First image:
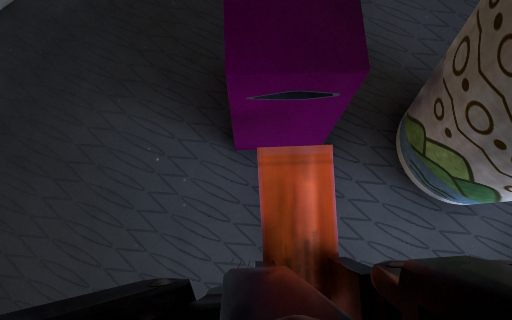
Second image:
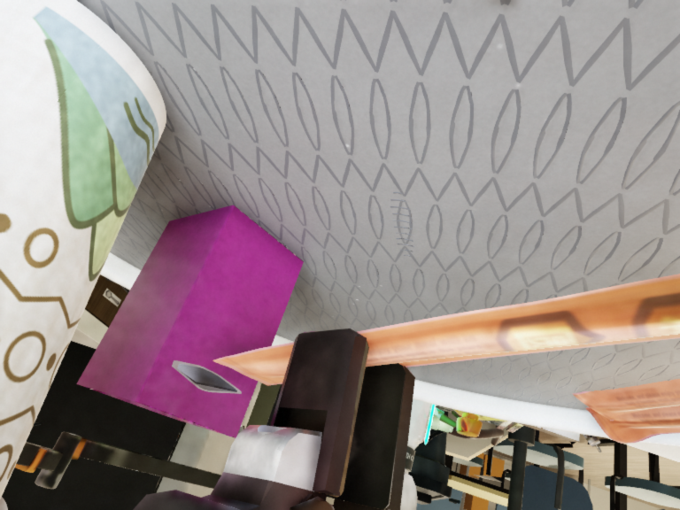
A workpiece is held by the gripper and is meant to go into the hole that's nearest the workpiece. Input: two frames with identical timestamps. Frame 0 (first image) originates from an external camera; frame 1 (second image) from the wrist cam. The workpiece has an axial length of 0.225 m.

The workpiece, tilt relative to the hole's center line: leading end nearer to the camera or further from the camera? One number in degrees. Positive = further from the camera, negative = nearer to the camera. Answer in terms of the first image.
-11.2
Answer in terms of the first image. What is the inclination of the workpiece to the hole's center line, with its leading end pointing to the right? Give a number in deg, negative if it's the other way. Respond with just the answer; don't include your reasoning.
+1.4
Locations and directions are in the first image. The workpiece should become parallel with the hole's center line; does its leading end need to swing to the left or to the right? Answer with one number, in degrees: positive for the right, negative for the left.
-1.4
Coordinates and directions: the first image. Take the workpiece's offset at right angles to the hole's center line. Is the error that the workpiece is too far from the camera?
Yes
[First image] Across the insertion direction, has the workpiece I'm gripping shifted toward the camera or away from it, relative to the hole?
It has shifted away from the camera.
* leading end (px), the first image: (294, 145)
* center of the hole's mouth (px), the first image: (292, 95)
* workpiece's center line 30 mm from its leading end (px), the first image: (299, 233)
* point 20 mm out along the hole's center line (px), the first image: (297, 151)
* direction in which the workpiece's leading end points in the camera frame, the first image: [-0.05, -1.00, 0.06]
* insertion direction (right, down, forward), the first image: [-0.05, -0.97, 0.26]
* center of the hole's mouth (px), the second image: (208, 380)
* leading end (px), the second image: (241, 373)
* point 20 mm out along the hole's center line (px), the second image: (241, 387)
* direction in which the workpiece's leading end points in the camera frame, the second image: [-0.80, 0.25, 0.55]
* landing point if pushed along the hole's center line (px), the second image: (213, 368)
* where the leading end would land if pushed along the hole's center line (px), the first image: (291, 101)
